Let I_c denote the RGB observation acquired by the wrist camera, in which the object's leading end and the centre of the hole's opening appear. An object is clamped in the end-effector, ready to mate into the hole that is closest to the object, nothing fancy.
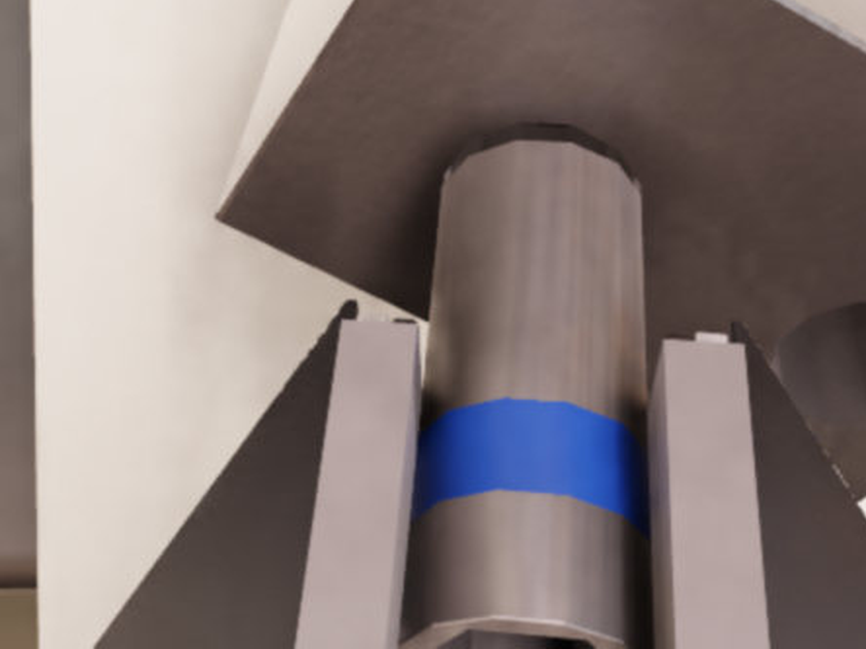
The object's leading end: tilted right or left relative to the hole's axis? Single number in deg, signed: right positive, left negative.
-1
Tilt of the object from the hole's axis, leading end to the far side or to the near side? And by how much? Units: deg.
10° to the near side
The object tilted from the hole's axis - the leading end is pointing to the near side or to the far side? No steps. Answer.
Near side
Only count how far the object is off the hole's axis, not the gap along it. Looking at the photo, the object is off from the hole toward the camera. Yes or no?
Yes
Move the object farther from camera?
Yes
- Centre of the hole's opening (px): (540, 200)
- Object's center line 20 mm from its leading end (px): (533, 378)
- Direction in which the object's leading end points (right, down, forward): [0.12, -0.76, 0.64]
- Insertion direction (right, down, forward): [0.15, -0.64, 0.76]
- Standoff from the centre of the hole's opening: 6.1 mm
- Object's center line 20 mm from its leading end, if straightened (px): (530, 353)
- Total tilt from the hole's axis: 10°
